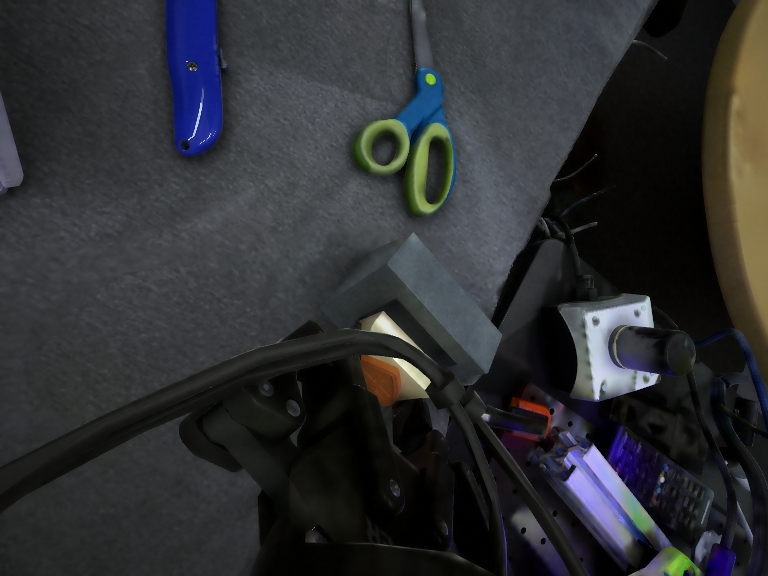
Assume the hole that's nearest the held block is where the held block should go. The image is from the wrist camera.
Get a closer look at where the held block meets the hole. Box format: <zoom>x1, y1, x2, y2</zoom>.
<zoom>290, 190, 510, 410</zoom>
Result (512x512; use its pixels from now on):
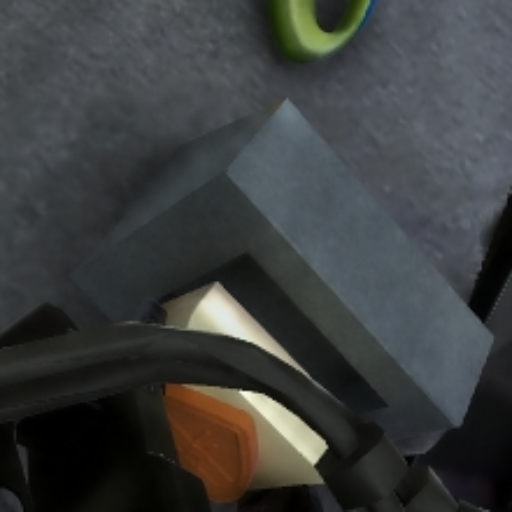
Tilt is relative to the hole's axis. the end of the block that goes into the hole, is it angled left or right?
left
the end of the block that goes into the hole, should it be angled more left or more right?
right
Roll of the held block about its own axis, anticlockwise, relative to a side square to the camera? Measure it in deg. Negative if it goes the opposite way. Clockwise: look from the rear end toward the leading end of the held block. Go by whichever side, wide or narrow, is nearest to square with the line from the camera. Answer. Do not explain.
-26.8
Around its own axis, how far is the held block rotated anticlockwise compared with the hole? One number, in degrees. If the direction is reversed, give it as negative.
-3.2
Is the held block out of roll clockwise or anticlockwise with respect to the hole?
clockwise
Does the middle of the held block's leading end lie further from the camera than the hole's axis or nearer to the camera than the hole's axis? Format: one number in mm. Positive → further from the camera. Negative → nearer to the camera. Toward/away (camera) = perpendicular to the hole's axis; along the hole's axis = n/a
4.4
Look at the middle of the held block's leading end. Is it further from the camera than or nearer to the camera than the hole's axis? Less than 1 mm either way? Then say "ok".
further
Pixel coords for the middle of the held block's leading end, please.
[222, 373]
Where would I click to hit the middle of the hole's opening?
[253, 355]
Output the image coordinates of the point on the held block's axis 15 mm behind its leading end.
[197, 419]
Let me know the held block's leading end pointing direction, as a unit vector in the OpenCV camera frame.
[0.42, -0.64, 0.64]
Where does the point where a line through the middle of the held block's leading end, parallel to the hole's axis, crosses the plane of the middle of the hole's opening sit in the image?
[235, 354]
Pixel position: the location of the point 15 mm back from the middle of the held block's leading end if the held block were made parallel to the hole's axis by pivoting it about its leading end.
[193, 416]
